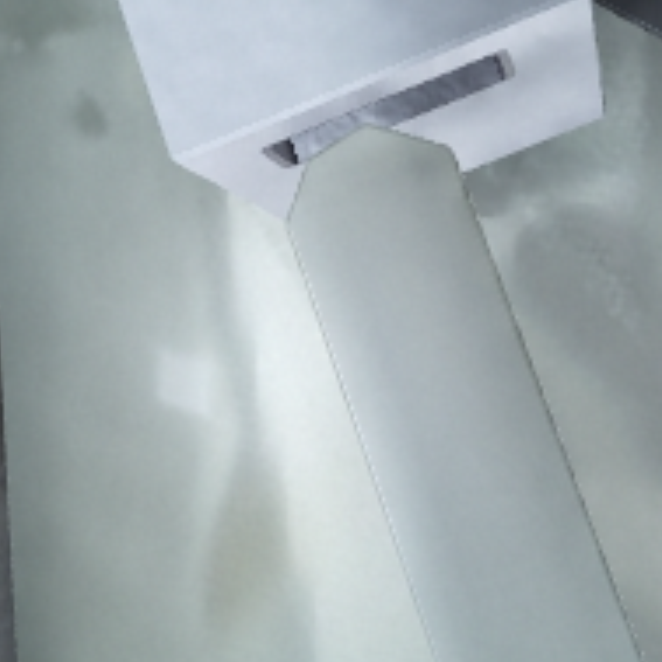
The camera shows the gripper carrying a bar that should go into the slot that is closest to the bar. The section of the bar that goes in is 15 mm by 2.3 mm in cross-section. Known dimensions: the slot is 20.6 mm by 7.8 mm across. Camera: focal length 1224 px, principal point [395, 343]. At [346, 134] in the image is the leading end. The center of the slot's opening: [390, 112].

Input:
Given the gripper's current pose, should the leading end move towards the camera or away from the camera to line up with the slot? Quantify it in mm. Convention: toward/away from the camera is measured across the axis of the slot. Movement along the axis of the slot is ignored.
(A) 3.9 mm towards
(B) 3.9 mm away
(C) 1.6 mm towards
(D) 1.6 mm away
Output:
B
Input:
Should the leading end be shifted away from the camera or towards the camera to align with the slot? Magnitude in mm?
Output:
3.9 mm away
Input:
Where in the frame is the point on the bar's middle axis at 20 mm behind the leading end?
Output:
[426, 362]
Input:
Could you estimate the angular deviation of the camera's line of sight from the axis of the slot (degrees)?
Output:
73
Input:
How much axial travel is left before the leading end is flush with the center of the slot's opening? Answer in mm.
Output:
1.7 mm
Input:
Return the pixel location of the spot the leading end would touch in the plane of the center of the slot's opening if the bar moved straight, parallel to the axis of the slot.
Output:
[339, 115]
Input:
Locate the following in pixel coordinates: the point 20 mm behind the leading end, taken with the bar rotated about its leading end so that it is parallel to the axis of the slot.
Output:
[427, 362]
